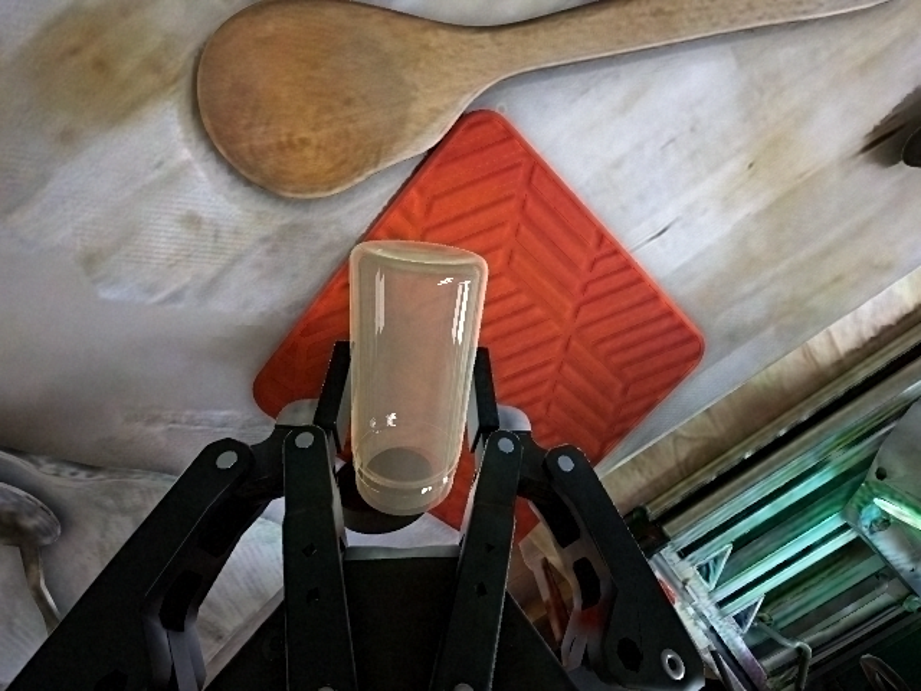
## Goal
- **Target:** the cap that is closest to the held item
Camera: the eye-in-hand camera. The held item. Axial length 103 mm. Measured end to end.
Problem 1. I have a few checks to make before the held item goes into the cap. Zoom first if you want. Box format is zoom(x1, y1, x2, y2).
zoom(150, 150, 690, 690)
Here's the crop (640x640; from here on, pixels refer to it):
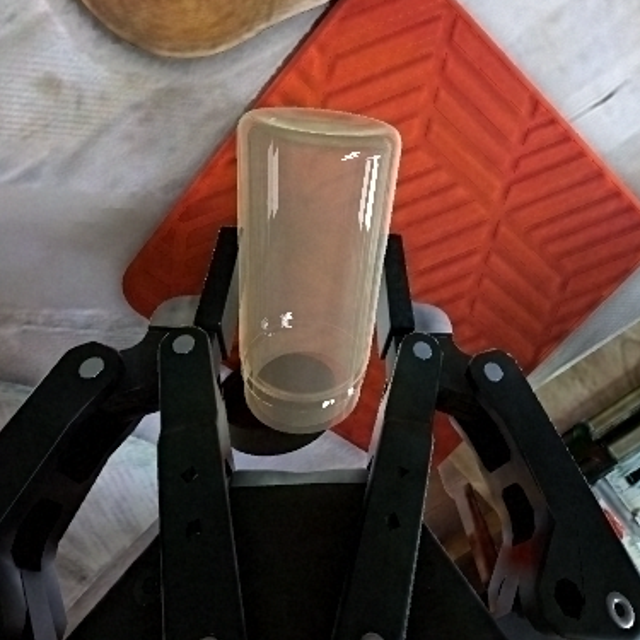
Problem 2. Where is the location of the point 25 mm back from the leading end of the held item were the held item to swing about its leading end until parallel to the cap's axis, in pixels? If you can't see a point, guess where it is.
[300, 328]
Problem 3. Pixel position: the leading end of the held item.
[303, 385]
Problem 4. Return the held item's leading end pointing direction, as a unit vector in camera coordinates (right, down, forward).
[-0.12, 0.90, 0.41]
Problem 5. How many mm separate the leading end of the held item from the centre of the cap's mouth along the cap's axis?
7.4 mm
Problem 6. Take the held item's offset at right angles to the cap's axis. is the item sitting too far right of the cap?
yes
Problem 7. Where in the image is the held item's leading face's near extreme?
[308, 433]
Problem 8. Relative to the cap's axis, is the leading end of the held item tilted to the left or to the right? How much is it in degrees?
5° left
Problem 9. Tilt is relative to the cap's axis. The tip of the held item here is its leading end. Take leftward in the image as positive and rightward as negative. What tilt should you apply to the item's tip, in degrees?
-5°
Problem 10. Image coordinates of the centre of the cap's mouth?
[277, 386]
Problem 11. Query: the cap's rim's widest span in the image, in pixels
117
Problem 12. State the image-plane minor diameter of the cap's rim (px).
71
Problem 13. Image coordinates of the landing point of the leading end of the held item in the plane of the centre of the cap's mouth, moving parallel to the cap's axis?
[304, 400]
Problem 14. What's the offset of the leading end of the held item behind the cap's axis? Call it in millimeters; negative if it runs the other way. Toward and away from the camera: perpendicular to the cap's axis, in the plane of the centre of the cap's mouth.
-11.6
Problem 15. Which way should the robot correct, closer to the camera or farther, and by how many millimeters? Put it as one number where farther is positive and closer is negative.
+11.6 mm
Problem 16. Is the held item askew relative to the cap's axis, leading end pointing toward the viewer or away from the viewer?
away
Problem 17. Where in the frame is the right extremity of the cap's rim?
[332, 378]
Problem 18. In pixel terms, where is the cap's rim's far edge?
[276, 355]
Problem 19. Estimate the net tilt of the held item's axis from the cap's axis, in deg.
11
